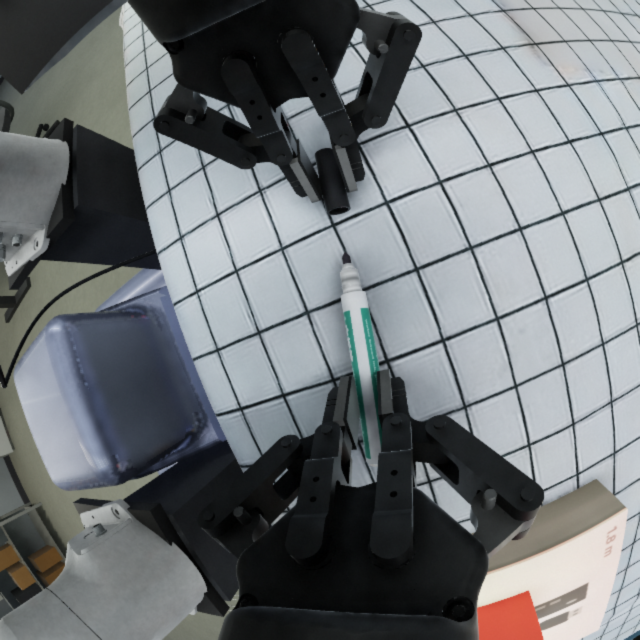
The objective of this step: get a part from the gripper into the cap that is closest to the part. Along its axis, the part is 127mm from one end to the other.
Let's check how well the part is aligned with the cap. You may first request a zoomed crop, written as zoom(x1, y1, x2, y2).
zoom(260, 200, 400, 340)
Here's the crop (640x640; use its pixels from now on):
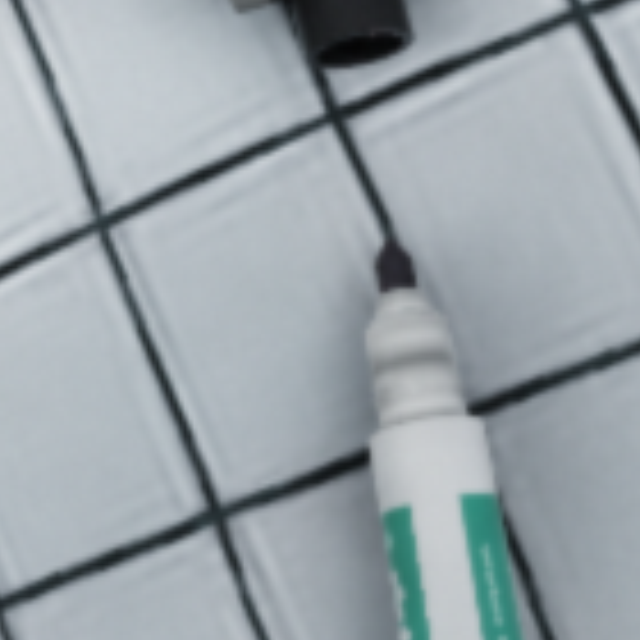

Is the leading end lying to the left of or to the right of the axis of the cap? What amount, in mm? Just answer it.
1.9 mm left

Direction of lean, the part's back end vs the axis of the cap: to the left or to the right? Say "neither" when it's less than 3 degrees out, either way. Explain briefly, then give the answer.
Leading end at (389, 239)
50 mm back along its center line: (458, 616)
If it were straight, that would be at (468, 613)
The difference has a component of 9.3 px to the left
At about 7.83 px/mm, that's 9.3 / 7.83 = 1.2 mm
Its back end leans asin(1.2 / 50) = 1° that way, so its leading end points to the right
Answer: neither

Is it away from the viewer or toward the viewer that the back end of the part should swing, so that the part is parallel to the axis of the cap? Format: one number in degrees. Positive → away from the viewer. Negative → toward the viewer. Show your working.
If it were straight, the part would be seen about 80° from end-on
It's seen about 71° from end-on
Its back end leans 80 - 71 = 9° toward the viewer, so its leading end points away from the viewer
Answer: 9

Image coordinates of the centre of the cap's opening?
(360, 49)

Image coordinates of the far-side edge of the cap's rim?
(362, 62)

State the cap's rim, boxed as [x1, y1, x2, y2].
[316, 33, 403, 65]

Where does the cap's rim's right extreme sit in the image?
(403, 40)

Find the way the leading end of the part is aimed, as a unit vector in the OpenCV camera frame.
[-0.16, -0.98, 0.13]

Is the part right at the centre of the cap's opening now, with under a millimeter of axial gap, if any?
No

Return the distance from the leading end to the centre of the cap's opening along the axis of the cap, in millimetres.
28.0

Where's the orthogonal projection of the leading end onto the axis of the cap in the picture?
(404, 242)

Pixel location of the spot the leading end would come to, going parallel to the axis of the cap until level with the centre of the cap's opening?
(343, 41)
